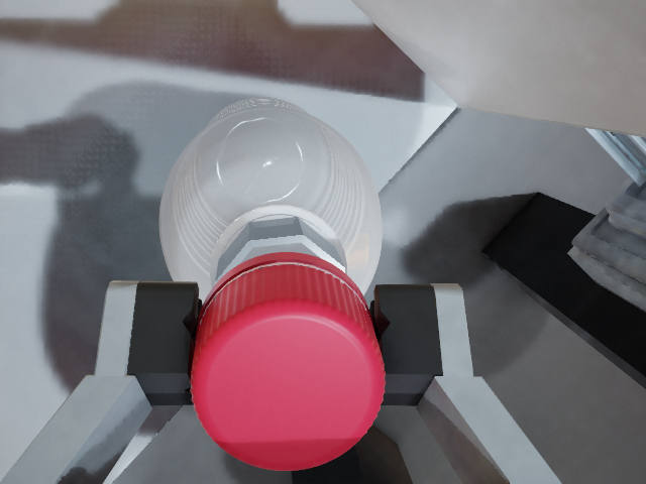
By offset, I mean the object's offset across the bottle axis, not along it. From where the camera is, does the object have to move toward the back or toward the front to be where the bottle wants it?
front

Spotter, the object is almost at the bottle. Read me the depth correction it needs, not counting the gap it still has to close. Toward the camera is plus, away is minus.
+4.3 mm

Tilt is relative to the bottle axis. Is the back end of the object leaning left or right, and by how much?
Left, 2°

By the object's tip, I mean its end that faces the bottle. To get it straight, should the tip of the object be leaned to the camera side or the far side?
Lean it 5° to the far side.
